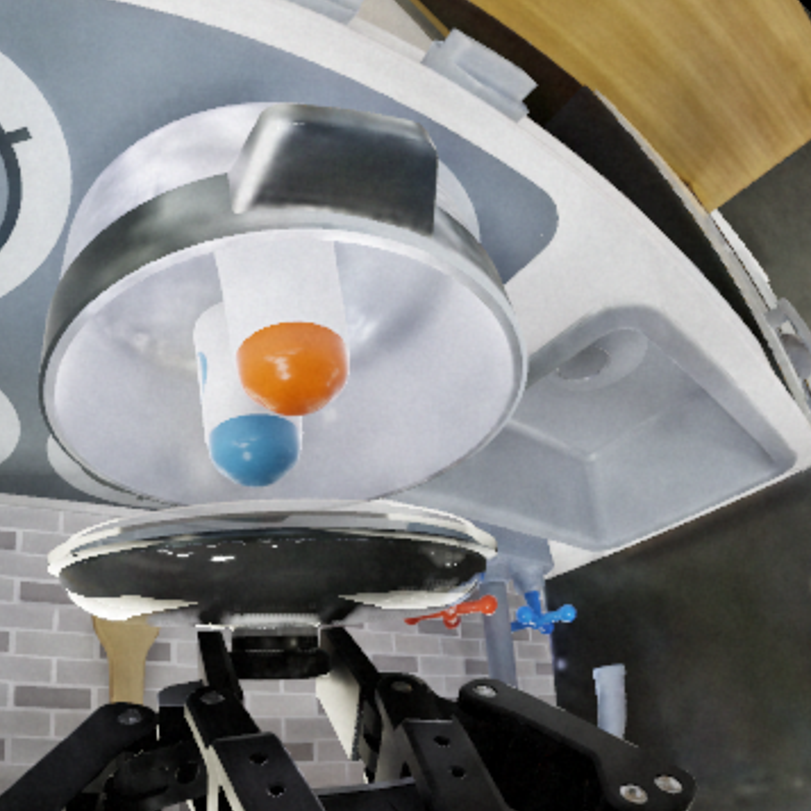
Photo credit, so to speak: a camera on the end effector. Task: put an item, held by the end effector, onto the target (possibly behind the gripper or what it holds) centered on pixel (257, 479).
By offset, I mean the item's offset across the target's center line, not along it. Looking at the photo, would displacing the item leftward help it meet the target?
Yes
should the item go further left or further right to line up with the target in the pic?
further left
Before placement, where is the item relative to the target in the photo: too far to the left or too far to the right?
It's too far to the right.
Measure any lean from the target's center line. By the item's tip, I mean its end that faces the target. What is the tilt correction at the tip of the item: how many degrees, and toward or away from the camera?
11° away from the camera
